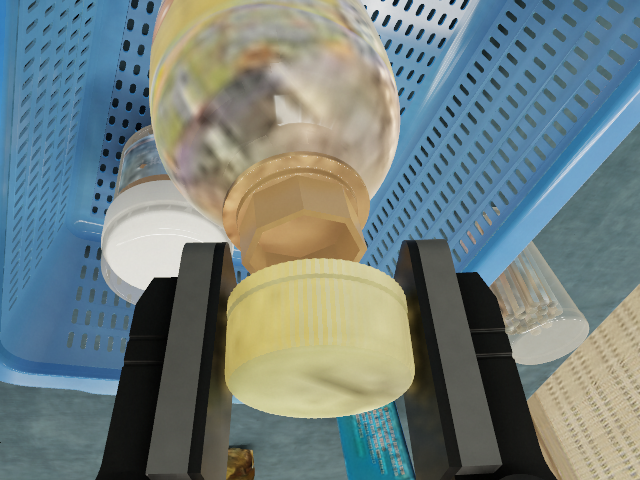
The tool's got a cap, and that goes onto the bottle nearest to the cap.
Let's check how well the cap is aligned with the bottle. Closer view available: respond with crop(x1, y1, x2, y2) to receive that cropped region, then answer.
crop(160, 120, 490, 450)
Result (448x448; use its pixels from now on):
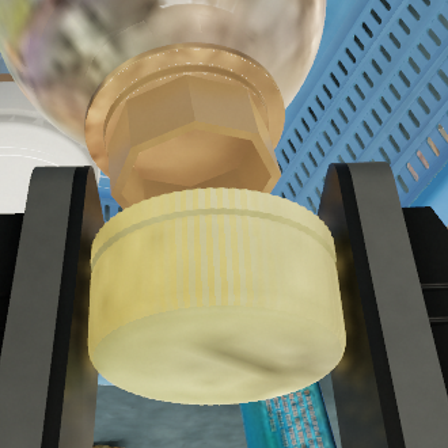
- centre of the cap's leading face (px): [213, 256]
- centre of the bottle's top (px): [197, 184]
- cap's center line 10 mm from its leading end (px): [215, 330]
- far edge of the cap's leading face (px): [224, 309]
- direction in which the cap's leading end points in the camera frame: [-0.03, -0.80, 0.60]
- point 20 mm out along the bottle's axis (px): [218, 297]
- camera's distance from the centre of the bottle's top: 10.7 cm
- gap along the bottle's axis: 1.68 cm
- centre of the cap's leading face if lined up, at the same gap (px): [215, 277]
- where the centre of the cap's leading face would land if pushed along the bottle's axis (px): [195, 163]
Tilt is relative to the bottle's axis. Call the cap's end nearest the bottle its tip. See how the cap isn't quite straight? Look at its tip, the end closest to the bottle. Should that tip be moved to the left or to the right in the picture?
Left
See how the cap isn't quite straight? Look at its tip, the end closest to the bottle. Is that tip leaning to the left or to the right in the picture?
Right
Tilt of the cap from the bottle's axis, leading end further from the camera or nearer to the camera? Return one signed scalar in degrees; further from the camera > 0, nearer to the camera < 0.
-7
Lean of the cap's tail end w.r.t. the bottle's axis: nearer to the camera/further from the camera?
further
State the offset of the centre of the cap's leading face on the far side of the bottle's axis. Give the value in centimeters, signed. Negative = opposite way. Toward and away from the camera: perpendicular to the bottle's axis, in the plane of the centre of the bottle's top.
-0.45
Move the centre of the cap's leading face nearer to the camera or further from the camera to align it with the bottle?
further
